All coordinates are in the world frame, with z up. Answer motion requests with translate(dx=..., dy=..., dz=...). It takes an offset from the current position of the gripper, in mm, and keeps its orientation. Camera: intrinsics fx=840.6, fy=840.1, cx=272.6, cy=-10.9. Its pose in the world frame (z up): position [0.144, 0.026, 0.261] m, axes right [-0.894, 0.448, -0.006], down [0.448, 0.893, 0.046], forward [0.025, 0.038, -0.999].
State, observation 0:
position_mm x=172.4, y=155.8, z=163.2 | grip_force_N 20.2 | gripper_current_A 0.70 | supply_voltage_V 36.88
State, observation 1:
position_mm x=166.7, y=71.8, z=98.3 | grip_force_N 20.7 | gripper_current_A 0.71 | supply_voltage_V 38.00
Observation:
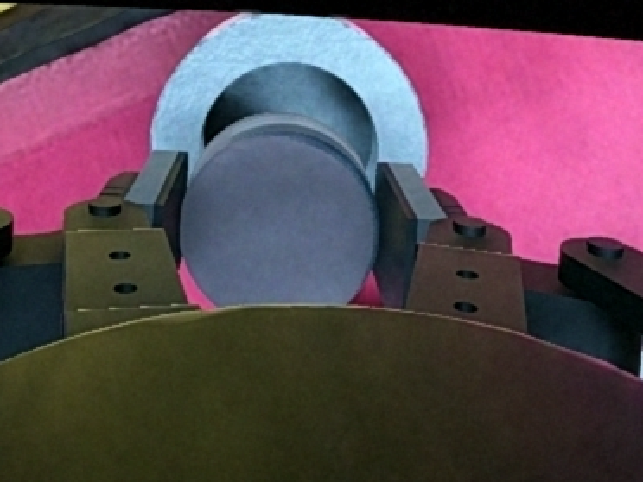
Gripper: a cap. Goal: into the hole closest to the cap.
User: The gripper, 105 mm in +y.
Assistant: translate(dx=0.0, dy=105.0, dz=0.0)
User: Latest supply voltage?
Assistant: 38.00 V
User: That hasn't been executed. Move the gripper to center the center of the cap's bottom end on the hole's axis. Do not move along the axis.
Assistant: translate(dx=-5.7, dy=-6.5, dz=0.0)
